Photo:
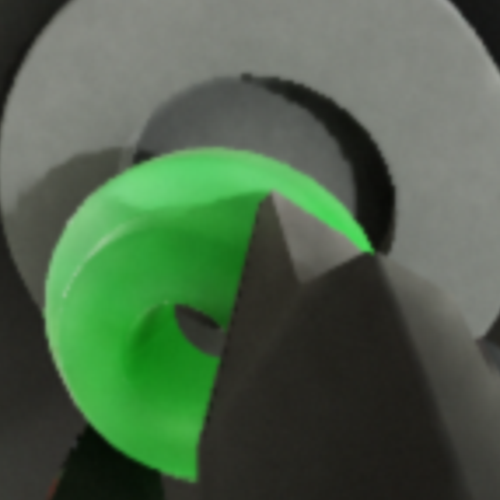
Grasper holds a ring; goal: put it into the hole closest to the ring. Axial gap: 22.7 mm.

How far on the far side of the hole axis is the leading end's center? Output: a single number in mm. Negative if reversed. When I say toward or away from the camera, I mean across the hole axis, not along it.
0.6
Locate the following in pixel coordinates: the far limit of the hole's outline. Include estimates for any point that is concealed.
[210, 327]
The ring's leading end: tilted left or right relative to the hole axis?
Right
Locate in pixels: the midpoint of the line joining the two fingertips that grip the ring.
[188, 320]
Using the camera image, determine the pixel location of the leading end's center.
[222, 312]
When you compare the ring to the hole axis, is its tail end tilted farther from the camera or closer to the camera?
Closer
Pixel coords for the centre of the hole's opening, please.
[252, 214]
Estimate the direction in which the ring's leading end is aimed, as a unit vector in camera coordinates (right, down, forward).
[0.30, -0.05, 0.95]
